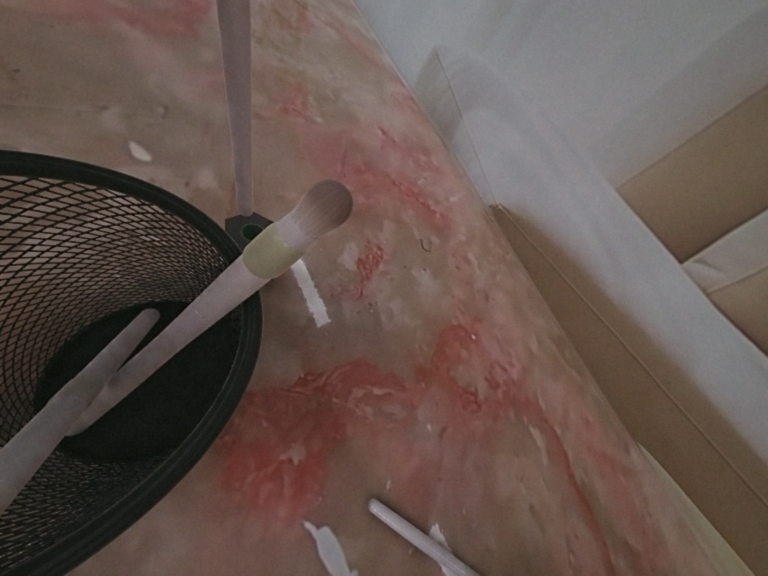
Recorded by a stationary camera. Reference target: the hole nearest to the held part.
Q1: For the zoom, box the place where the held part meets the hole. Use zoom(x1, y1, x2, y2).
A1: zoom(170, 160, 290, 280)
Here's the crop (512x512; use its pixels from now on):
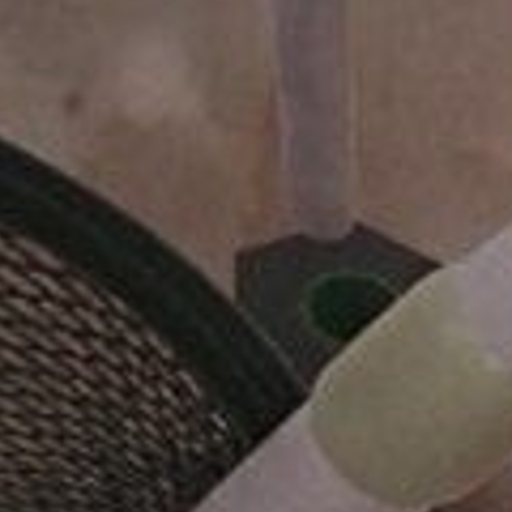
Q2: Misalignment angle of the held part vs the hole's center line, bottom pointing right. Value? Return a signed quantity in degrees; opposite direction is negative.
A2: 0
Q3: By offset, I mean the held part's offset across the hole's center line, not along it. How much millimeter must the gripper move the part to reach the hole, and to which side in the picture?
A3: 3.1 mm to the right
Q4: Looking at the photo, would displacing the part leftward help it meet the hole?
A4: No
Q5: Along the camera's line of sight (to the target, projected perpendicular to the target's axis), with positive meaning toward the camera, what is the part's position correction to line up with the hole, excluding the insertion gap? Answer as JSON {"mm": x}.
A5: {"mm": -2.7}
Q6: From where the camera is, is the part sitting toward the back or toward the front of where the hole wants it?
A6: front
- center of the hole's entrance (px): (355, 310)
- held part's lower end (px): (323, 227)
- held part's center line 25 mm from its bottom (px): (313, 47)
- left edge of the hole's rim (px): (307, 305)
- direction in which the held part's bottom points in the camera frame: [-0.45, 0.37, 0.81]
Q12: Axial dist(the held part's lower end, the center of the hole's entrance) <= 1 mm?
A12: no
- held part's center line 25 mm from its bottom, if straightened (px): (315, 46)
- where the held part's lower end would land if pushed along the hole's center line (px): (327, 326)
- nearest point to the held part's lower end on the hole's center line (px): (355, 212)
